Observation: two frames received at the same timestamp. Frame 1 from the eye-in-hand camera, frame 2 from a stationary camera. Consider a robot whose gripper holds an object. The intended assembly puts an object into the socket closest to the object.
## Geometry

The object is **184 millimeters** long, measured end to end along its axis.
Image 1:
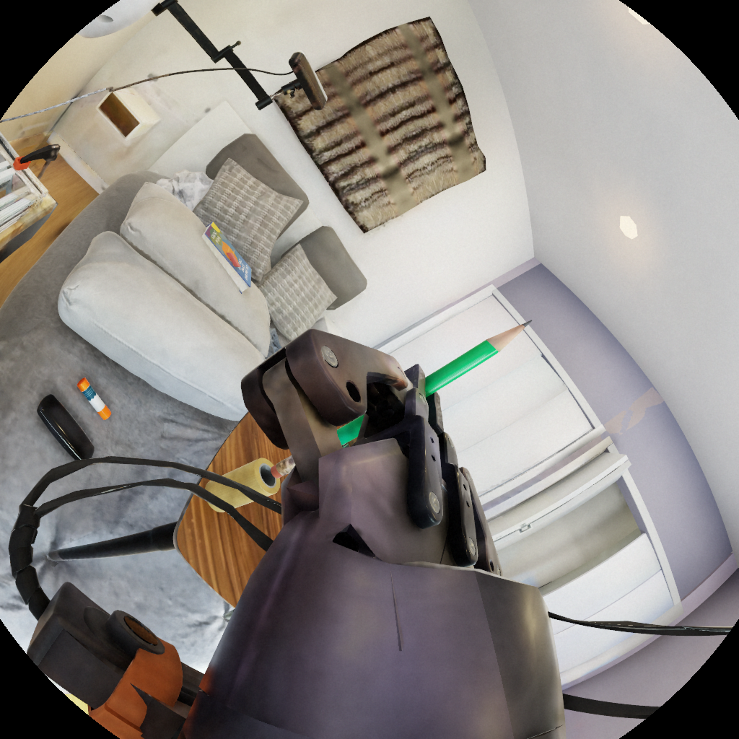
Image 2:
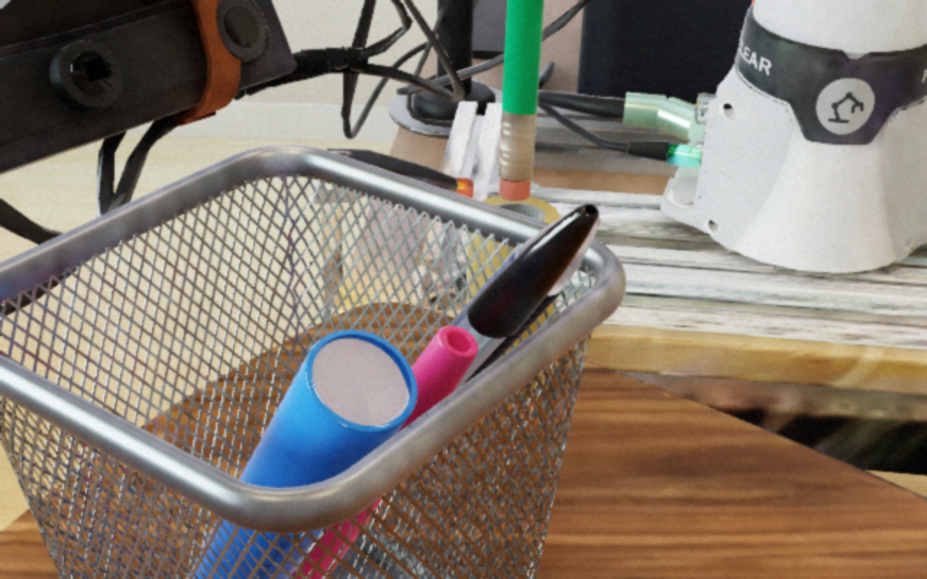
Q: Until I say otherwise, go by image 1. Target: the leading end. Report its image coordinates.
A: (274, 472)
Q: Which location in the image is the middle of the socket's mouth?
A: (267, 475)
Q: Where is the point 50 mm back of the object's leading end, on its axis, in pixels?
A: (331, 440)
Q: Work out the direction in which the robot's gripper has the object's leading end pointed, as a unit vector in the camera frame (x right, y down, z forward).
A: [-0.82, 0.53, 0.23]
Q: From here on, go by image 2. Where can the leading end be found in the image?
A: (514, 197)
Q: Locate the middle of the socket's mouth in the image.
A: (513, 216)
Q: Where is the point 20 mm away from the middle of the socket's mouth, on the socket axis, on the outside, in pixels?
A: (515, 152)
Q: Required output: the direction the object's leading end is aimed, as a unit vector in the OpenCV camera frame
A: [-0.04, 0.89, 0.46]
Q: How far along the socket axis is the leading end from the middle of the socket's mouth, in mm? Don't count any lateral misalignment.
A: 6.1 mm
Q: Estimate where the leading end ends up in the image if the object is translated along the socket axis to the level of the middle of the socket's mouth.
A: (513, 216)
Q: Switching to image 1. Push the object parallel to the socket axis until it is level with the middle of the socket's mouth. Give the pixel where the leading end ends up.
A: (268, 475)
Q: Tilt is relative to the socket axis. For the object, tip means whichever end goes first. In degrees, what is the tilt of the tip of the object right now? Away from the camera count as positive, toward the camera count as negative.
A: +3°
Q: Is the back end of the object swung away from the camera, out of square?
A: No
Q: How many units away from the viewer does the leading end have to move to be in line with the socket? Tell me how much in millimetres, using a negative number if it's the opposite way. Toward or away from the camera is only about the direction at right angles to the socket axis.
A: -0.1
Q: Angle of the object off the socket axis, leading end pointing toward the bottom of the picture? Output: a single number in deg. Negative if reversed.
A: 4
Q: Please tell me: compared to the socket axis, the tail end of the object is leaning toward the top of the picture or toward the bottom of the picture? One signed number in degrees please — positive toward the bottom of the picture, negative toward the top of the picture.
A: -4
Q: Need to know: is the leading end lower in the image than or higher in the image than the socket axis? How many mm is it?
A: Lower, 0.1 mm
